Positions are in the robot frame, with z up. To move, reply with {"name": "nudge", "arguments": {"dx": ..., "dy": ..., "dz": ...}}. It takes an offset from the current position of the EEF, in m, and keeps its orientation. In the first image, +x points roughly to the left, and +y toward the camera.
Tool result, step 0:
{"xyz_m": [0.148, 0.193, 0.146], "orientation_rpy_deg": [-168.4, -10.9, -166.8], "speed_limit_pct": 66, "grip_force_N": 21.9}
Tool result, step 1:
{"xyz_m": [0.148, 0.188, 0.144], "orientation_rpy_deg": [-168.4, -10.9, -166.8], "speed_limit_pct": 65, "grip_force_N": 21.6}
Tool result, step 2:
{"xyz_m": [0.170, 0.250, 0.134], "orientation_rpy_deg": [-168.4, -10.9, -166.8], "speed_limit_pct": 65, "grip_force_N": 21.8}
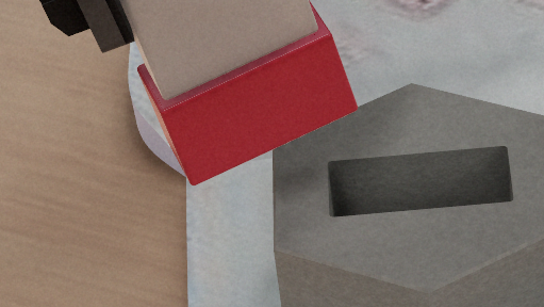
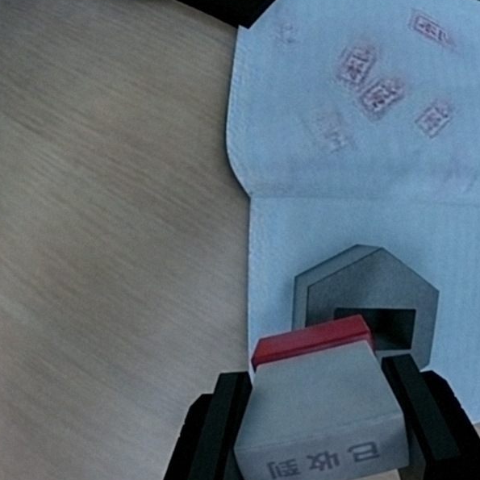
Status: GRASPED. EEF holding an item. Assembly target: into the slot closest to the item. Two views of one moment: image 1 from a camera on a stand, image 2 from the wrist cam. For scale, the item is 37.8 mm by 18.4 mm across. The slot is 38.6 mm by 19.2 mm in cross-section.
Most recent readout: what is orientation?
[-168.4, -10.9, -166.8]

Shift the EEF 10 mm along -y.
{"name": "nudge", "arguments": {"dx": 0.000, "dy": -0.010, "dz": 0.000}}

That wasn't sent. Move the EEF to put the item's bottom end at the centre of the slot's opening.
{"name": "nudge", "arguments": {"dx": -0.031, "dy": -0.004, "dz": -0.020}}

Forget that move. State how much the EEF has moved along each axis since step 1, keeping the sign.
[0.022, 0.062, -0.010]
